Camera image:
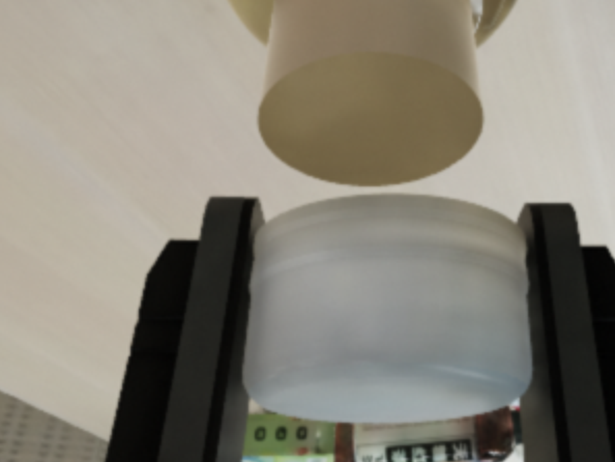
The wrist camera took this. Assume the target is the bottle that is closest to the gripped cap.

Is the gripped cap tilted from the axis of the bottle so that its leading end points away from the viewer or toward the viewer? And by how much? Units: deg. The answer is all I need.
7.6 degrees toward
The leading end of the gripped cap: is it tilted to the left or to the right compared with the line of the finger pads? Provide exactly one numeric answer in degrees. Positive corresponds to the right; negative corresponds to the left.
-0.4
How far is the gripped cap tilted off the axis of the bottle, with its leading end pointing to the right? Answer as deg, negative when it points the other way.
1.1
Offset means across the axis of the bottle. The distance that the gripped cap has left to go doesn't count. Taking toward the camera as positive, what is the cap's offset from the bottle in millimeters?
-10.0 mm
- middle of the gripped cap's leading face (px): (390, 247)
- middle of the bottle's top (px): (371, 126)
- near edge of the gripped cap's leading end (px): (392, 191)
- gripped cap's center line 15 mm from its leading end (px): (389, 353)
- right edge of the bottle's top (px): (484, 125)
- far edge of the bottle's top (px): (372, 187)
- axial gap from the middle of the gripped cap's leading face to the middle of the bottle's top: 15.3 mm
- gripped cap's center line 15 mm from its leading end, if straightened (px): (391, 348)
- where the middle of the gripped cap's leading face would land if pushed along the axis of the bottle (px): (390, 161)
